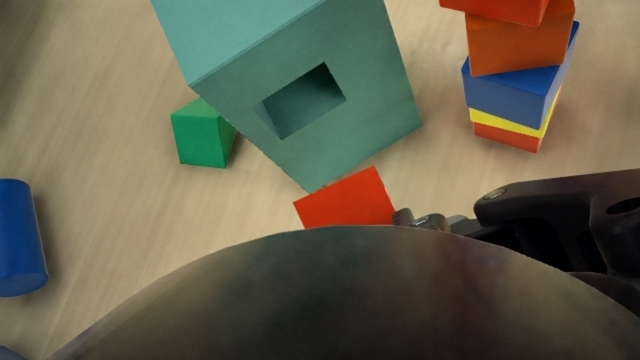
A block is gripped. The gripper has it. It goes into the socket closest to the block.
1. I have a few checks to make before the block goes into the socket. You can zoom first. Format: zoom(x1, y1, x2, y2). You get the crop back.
zoom(170, 30, 410, 270)
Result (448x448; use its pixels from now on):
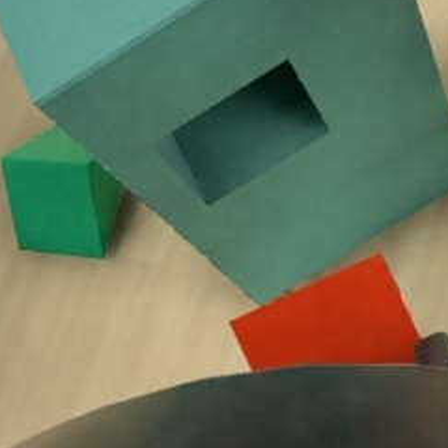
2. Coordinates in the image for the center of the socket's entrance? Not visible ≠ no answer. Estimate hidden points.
(245, 138)
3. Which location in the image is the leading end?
(323, 311)
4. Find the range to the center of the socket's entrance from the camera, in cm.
20.1 cm
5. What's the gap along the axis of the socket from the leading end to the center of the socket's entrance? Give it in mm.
39.0 mm
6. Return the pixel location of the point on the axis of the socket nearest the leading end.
(332, 296)
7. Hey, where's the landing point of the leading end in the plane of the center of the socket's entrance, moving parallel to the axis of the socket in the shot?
(238, 155)
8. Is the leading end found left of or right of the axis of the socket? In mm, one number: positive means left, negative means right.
+3.0
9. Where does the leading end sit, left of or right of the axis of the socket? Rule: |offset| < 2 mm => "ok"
left
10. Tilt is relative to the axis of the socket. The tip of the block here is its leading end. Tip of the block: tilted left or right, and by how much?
Right by 6°
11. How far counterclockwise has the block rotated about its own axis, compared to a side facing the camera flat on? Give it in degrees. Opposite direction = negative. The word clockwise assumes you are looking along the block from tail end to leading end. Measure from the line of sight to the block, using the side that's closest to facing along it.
+6
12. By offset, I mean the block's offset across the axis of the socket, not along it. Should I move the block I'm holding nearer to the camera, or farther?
I should move it nearer.
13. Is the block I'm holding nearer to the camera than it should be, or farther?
It's farther than it should be.
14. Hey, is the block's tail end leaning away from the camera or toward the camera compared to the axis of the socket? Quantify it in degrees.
0°
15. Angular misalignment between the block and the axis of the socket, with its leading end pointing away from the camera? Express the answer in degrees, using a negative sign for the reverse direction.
0
